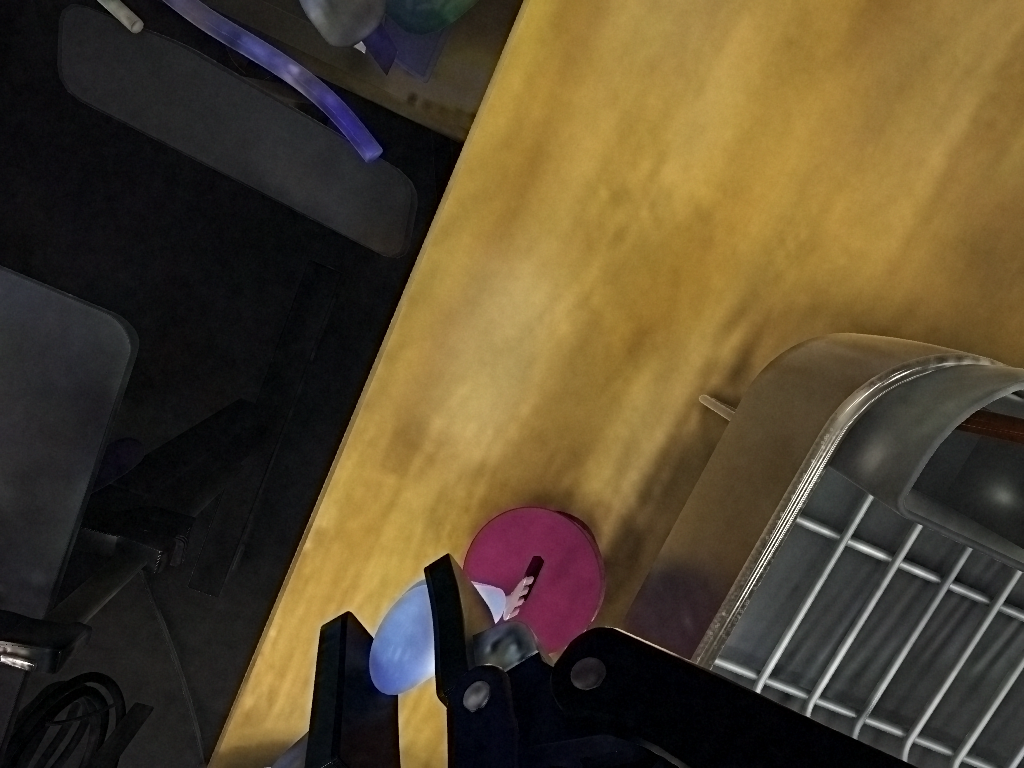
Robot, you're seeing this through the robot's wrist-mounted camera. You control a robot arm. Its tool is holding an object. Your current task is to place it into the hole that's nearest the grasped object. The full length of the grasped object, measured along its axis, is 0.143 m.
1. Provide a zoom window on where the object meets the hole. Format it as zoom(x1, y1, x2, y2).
zoom(480, 540, 610, 670)
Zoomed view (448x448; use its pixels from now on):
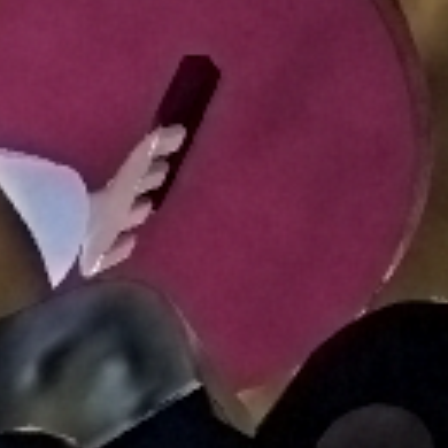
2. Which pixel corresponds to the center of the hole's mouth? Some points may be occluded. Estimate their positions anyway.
[171, 132]
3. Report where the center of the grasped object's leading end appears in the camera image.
[152, 190]
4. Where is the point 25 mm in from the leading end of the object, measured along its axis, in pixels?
[110, 206]
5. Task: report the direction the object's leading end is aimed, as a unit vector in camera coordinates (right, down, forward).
[0.22, 0.27, 0.94]
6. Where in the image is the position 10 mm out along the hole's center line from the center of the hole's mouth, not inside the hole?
[157, 134]
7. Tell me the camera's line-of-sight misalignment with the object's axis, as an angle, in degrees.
12
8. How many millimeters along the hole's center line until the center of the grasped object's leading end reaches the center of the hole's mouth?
Hard to tell from nearly end-on: probably 5 to 36 mm. A look from the side would help.
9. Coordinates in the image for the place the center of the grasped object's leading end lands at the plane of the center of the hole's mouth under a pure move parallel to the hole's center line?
[191, 179]
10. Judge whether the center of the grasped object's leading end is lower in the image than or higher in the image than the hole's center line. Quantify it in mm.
6.2 mm lower
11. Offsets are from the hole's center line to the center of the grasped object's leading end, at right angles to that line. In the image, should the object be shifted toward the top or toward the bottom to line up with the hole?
Toward the top
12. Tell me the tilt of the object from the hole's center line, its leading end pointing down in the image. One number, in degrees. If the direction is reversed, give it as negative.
-1
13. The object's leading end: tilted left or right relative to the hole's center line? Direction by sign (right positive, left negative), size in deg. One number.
0
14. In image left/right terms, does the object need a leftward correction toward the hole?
Yes
